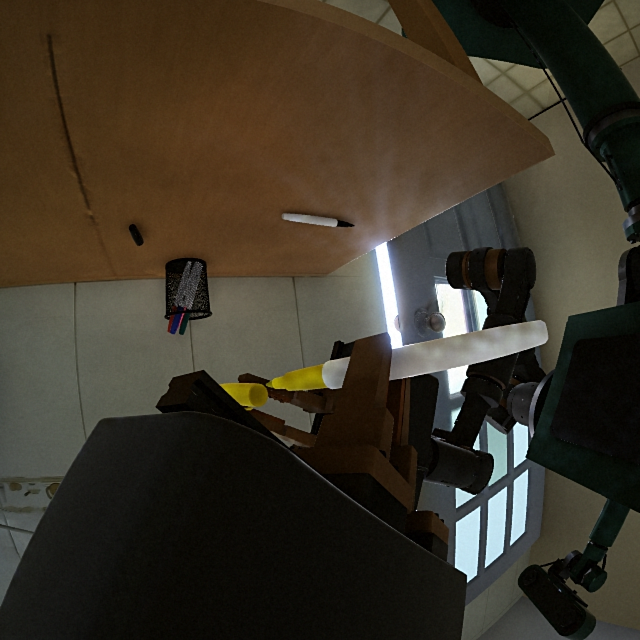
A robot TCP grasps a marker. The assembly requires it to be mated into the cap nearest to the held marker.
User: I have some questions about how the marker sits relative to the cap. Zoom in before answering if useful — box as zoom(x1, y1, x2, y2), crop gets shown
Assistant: zoom(170, 290, 320, 440)
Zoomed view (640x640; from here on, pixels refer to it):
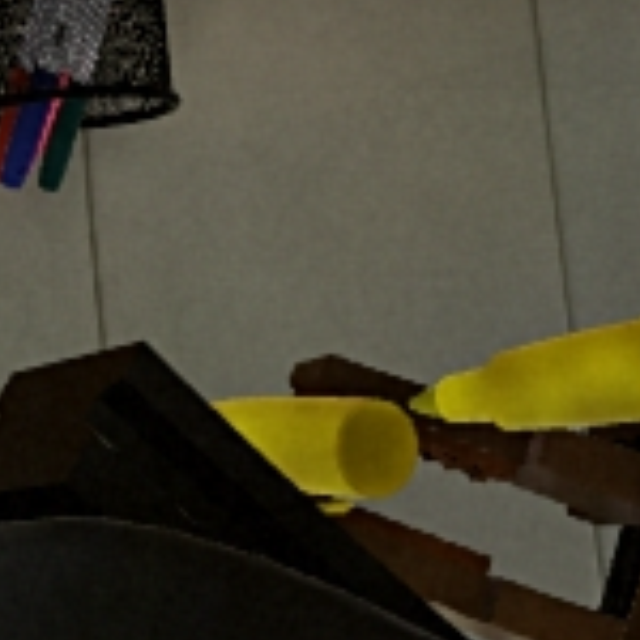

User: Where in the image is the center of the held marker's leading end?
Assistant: (411, 405)

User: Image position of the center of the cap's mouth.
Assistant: (377, 449)

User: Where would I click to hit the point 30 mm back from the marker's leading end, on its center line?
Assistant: (629, 372)

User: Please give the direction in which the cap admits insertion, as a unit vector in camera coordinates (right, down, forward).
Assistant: [-0.69, 0.15, 0.71]

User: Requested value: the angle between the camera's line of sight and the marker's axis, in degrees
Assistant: 48°

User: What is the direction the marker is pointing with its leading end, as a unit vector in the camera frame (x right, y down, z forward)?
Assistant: [-0.83, 0.23, 0.52]

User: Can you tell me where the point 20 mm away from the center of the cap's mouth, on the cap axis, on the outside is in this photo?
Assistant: (468, 454)

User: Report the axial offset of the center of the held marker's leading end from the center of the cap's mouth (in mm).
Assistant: 24.4 mm

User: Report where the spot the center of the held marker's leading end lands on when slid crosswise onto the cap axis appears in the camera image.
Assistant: (490, 455)

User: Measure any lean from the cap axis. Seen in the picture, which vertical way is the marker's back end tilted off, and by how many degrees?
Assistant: Up, 7°

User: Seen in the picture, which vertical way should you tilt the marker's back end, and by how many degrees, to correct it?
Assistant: Down, 7°

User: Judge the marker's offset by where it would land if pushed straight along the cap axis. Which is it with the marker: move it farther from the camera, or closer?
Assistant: Move it farther from the camera, 11.5 mm.

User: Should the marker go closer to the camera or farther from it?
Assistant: Farther

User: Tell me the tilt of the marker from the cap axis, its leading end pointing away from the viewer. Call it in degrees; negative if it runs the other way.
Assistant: -12

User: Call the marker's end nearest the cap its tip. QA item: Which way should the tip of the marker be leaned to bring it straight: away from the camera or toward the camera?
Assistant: The tip should be leaned 12° away from the camera.
